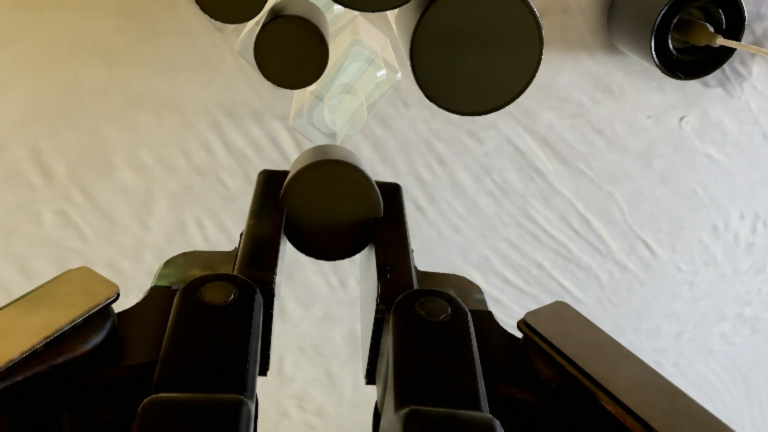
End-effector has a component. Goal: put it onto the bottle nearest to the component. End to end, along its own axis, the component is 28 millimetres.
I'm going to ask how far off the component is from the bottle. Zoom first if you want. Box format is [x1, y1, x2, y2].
[170, 60, 430, 320]
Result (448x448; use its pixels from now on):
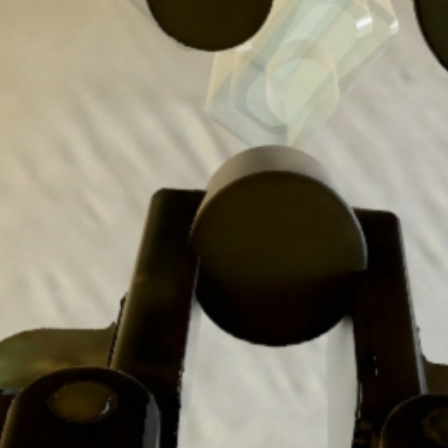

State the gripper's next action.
Tilt the component's rear end 16° away from the viewer, pivoting on its leading end. Move the component 4.8 mm to the right. Then slide it straight on.

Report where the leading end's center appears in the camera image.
(273, 218)

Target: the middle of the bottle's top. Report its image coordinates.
(302, 94)

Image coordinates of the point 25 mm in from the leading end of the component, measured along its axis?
(276, 257)

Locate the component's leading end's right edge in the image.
(346, 216)

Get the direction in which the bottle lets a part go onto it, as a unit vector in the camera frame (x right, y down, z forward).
[-0.07, -0.47, 0.88]

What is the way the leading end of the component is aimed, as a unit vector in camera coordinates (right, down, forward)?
[-0.10, -0.21, 0.97]

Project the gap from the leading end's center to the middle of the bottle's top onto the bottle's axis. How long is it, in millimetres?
49.0 mm

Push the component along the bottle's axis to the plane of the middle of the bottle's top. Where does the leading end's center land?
(274, 95)
